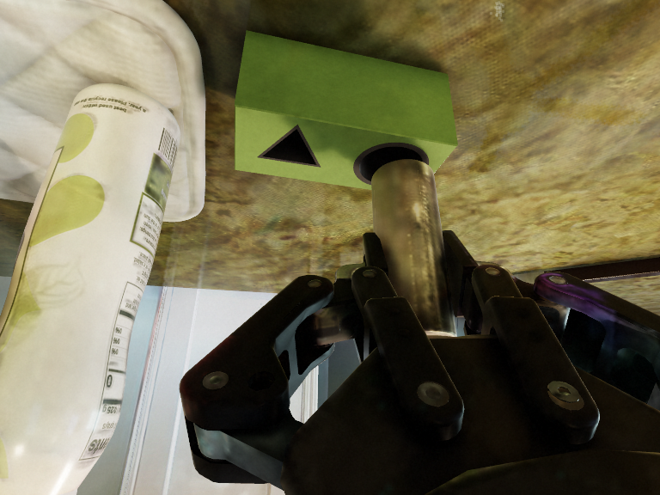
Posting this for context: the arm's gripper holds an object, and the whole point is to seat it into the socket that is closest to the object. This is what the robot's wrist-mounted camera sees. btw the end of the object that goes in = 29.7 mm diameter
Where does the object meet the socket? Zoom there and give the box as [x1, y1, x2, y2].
[240, 90, 540, 390]
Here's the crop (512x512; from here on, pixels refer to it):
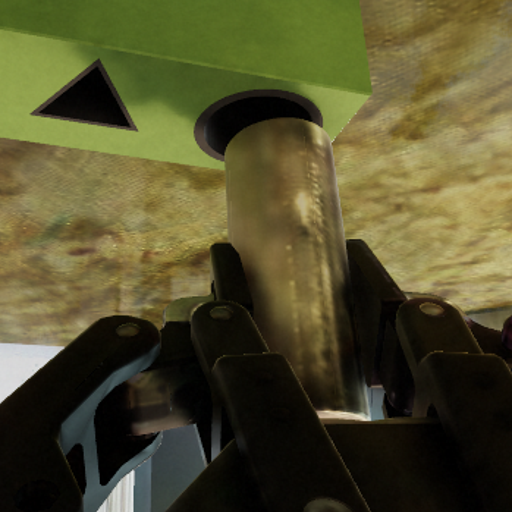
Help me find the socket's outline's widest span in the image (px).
109 px
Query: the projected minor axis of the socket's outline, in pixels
64 px
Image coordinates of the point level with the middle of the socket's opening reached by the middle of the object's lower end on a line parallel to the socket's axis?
[275, 128]
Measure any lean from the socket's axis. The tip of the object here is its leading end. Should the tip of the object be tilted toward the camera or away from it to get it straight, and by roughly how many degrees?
Toward the camera, 4°
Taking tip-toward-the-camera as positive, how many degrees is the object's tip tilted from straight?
-4 degrees
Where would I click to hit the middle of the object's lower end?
[277, 151]
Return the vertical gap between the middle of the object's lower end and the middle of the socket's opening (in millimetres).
7.8 mm
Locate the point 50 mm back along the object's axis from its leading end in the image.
[292, 313]
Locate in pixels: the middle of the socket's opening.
[257, 130]
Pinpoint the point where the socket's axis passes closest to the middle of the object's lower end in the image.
[258, 153]
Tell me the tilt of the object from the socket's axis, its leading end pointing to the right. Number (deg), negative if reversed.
-1
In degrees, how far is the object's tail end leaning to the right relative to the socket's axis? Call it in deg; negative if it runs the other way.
1
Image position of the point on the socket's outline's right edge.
[312, 125]
